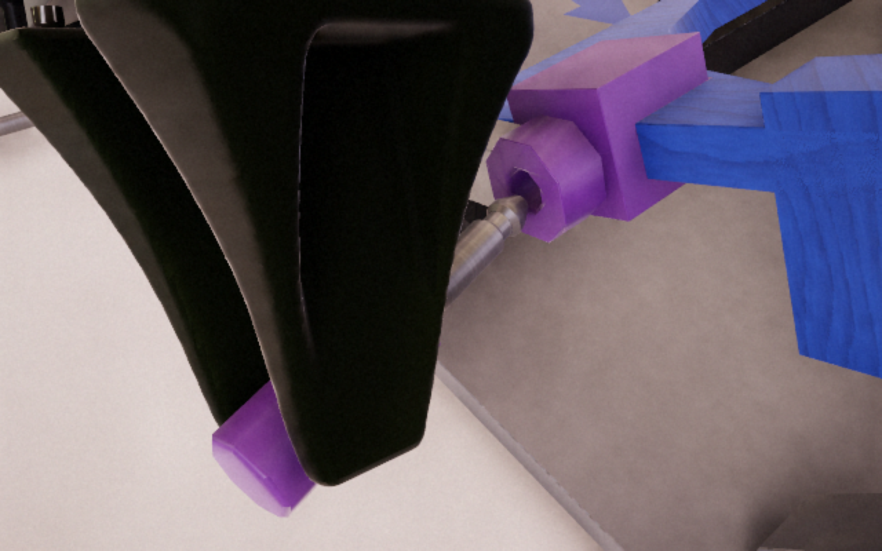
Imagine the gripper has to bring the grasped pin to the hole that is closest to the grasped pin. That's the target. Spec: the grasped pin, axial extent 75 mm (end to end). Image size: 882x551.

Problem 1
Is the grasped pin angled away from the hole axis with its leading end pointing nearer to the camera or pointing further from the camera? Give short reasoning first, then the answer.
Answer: If it were straight, the grasped pin would be seen about 58° from end-on
It's seen about 50° from end-on
Its tail end leans 58 - 50 = 8° nearer to the camera, so its leading end points further from the camera
Final answer: Further
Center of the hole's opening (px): (524, 190)
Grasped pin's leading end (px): (520, 203)
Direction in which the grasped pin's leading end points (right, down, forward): [0.60, -0.60, 0.53]
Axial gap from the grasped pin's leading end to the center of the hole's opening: 2.0 mm
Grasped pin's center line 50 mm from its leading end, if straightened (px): (314, 336)
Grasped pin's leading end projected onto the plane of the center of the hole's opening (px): (527, 198)
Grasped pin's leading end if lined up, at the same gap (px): (516, 195)
